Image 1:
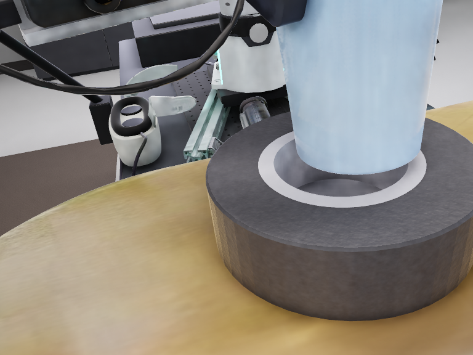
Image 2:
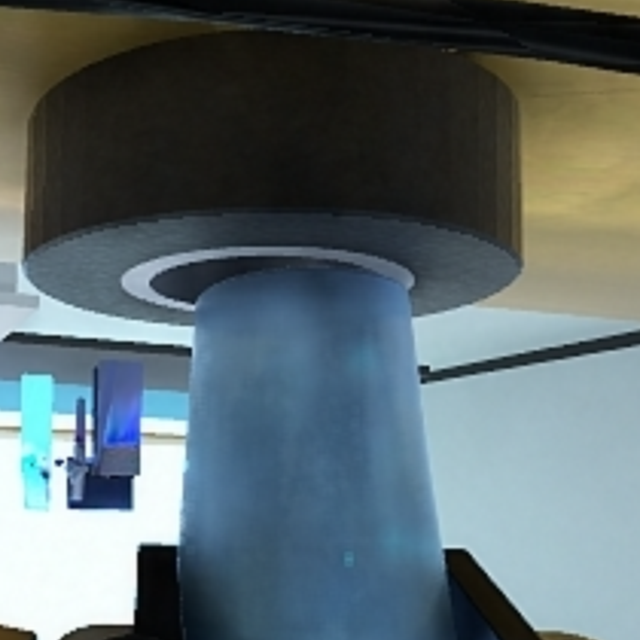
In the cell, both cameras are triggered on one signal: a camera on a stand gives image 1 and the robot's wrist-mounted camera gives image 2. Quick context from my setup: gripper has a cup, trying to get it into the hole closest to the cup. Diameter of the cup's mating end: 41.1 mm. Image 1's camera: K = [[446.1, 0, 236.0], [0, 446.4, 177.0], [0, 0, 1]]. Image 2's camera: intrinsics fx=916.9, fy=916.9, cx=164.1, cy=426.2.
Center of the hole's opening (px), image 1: [338, 159]
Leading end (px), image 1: [356, 148]
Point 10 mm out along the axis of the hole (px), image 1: [338, 131]
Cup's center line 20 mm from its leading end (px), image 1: [355, 88]
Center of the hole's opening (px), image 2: [265, 286]
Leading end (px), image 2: [300, 298]
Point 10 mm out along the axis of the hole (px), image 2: [264, 341]
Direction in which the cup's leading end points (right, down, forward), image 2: [0.00, -0.99, 0.15]
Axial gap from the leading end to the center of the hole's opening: 2 mm
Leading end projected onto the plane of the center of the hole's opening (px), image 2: [300, 288]
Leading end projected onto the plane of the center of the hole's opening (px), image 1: [356, 153]
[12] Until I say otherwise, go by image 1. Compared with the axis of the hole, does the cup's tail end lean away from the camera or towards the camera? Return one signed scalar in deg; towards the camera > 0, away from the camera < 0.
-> -4.2
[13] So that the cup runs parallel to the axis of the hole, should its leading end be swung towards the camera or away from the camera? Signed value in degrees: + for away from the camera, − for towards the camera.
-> 4.2
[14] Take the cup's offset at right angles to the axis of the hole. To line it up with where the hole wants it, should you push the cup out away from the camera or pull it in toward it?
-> Pull in
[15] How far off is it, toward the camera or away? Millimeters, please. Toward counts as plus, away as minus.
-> -4 mm
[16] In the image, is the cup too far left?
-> No
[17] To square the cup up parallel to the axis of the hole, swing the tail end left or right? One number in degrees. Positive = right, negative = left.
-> 2.1
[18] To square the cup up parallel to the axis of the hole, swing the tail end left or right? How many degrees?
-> 2.1° right
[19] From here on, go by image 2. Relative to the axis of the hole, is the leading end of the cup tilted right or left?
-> Left
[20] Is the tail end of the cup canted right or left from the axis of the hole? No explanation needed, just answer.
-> Right
